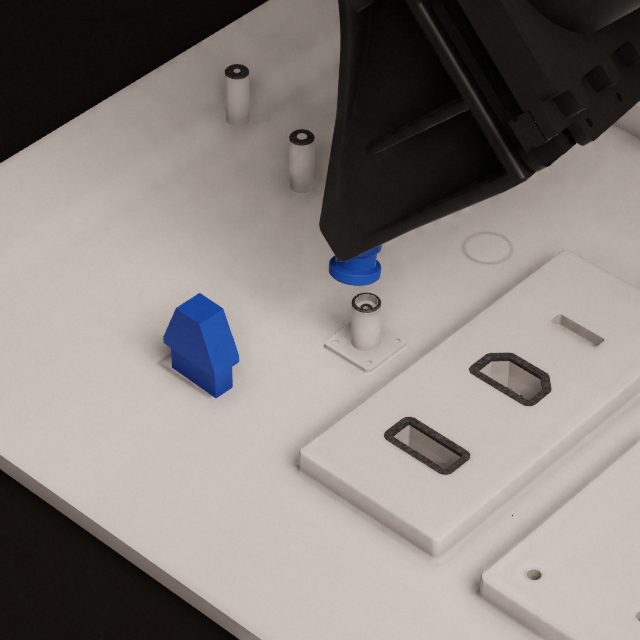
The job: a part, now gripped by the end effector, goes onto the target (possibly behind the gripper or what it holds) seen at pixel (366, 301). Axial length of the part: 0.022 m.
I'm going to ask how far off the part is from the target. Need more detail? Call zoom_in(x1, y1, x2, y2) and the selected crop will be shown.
zoom_in(270, 230, 400, 360)
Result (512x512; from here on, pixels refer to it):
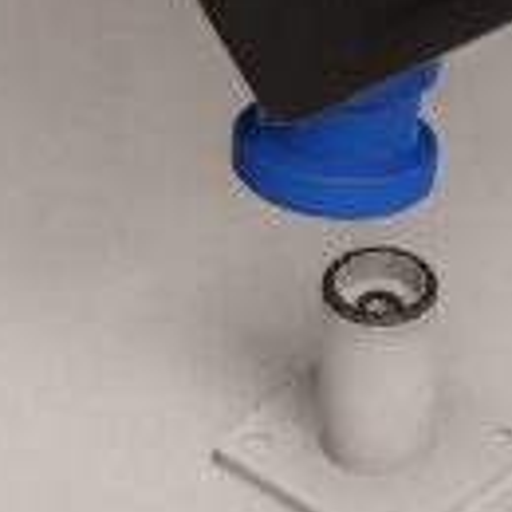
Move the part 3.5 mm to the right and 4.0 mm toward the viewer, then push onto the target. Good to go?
No. That move goes the wrong way. Tilt the part's tail end 5° to the left and 13° toward the viewer, pivoting on its bottom. Move the part 3.5 mm to the right and 4.0 mm away from the viewer. Then push it straight on.
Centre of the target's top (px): (380, 281)
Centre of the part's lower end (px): (332, 173)
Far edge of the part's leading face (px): (331, 125)
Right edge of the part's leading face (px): (435, 183)
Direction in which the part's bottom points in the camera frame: [-0.10, 0.87, 0.48]
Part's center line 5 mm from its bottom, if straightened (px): (333, 119)
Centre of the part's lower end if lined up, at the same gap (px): (383, 137)
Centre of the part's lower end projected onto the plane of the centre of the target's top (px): (329, 317)
